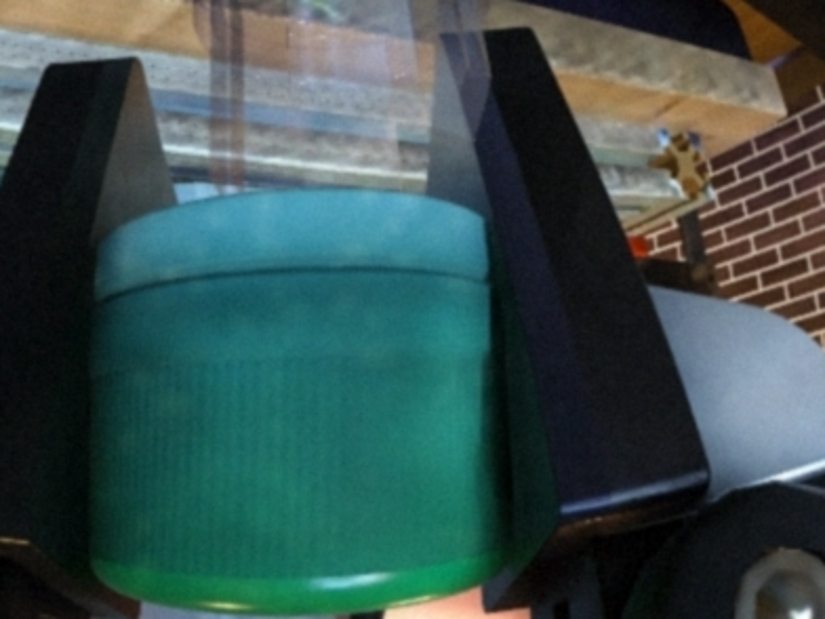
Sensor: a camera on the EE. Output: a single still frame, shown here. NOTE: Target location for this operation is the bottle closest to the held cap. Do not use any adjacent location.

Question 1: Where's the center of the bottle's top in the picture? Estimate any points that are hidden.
(357, 186)

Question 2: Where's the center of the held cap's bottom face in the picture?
(296, 261)

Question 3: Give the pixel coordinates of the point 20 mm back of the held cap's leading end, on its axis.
(302, 576)

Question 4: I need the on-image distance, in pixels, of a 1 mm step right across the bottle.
14.5

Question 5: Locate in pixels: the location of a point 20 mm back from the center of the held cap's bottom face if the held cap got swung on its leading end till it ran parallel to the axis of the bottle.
(301, 573)

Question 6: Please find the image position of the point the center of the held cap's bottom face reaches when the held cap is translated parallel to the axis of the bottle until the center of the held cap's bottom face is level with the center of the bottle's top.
(294, 182)

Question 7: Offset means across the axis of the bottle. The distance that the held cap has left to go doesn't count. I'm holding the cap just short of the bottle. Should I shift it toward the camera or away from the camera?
I should shift it away from the camera.

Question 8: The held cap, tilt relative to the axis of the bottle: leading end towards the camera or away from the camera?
Away

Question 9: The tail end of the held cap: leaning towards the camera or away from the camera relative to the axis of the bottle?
Towards

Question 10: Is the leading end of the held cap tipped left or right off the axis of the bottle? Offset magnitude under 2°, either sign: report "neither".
neither

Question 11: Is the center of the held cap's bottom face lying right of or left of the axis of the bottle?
Left
